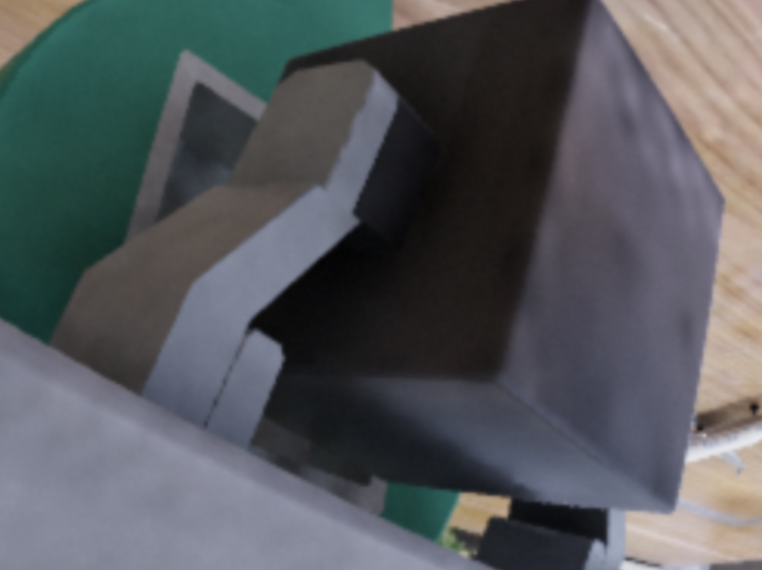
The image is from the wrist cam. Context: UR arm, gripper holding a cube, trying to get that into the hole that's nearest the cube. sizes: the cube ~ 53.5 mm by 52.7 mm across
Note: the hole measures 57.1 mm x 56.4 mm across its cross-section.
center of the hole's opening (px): x=283, y=290
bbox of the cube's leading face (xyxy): [160, 56, 459, 483]
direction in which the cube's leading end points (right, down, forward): [-0.77, 0.06, 0.64]
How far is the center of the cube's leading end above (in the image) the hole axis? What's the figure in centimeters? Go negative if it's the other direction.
-0.08
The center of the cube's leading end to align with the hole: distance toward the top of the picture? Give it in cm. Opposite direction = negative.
0.08
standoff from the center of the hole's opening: 1.32 cm
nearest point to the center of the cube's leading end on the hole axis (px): x=336, y=274
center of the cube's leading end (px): x=335, y=279
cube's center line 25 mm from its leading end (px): x=458, y=274
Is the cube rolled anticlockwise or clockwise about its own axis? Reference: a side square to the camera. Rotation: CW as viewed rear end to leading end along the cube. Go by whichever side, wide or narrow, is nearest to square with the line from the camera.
clockwise
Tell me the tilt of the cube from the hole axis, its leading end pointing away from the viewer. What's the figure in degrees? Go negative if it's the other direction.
1.8
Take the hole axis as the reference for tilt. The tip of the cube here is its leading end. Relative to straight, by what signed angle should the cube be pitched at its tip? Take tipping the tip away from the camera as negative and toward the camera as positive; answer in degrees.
+1.8°
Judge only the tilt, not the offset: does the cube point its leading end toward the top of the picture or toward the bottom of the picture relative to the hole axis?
up
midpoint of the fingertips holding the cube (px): x=500, y=225
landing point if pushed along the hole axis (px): x=282, y=295
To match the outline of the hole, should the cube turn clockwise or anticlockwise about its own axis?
anticlockwise
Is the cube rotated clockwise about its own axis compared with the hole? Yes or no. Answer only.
yes
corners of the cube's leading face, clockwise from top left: x=285, y=56, x=459, y=221, x=383, y=483, x=160, y=361
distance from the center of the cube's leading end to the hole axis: 0.10 cm
